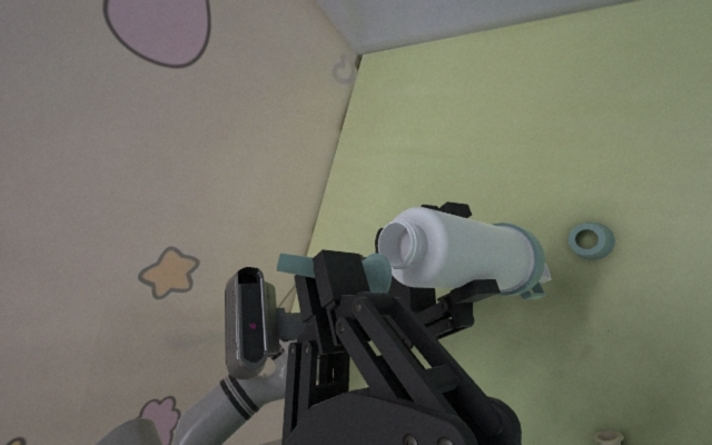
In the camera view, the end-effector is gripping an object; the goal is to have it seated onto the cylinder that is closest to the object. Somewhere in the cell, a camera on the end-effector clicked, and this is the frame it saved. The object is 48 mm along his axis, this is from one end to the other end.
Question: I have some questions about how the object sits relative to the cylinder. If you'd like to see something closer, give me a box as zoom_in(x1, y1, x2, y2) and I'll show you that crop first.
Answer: zoom_in(240, 160, 490, 410)
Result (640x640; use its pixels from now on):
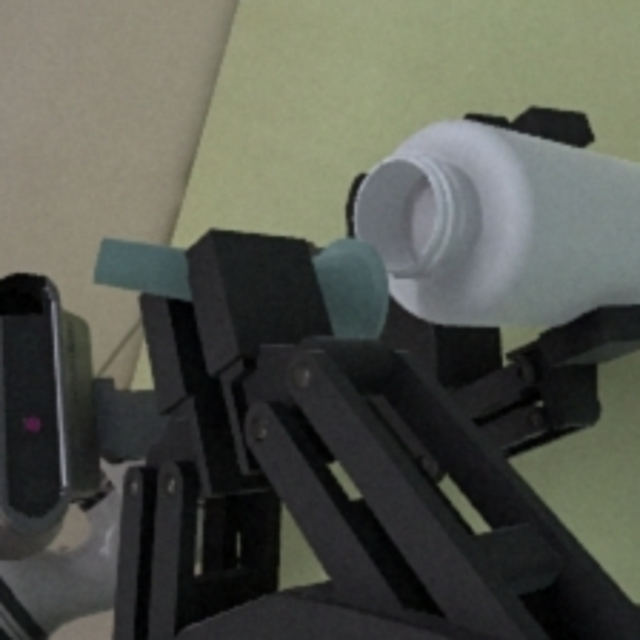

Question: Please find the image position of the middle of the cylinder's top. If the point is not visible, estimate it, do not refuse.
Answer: [393, 213]

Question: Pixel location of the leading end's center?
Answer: [345, 300]

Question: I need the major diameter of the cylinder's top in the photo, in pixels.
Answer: 122

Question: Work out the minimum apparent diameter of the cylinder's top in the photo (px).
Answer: 89

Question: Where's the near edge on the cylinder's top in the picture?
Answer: [440, 216]

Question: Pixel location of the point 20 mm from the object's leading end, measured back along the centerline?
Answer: [251, 284]

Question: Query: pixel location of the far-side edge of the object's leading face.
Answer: [307, 293]

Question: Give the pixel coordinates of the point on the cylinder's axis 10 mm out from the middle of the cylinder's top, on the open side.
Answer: [356, 207]

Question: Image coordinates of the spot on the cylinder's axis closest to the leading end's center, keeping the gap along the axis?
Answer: [329, 203]

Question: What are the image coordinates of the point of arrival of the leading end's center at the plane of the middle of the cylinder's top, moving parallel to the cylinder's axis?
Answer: [411, 304]

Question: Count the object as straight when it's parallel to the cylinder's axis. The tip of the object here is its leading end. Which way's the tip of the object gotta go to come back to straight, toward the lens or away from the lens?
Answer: Away

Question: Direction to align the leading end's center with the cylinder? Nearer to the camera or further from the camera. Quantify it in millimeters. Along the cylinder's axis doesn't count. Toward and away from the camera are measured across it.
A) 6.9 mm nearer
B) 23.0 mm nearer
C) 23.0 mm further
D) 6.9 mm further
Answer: D

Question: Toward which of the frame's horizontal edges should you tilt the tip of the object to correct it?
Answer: Toward the top edge

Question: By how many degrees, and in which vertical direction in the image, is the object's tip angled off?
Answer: 4° down
